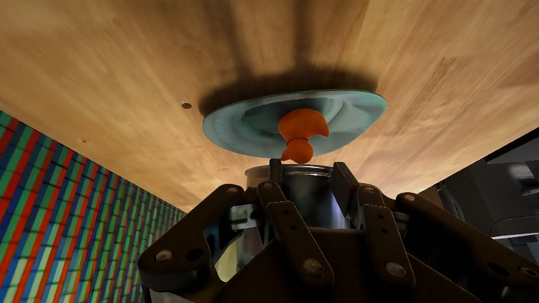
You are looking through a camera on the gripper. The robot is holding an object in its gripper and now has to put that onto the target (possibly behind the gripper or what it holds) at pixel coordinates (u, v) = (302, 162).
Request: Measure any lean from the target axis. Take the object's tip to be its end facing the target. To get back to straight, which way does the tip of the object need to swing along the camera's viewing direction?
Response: Away from the camera

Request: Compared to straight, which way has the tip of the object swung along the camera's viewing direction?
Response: Toward the camera

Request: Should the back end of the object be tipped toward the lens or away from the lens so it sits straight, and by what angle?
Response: Toward the lens, 9°

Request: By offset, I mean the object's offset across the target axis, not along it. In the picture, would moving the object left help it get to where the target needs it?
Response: No

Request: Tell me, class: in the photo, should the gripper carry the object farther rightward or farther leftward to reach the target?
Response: It should carry it farther rightward.

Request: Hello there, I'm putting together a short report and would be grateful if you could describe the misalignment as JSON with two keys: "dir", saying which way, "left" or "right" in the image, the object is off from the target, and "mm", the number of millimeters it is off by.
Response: {"dir": "left", "mm": 7.4}

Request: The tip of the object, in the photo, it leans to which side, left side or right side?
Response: right

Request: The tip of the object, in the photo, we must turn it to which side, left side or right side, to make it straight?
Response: left
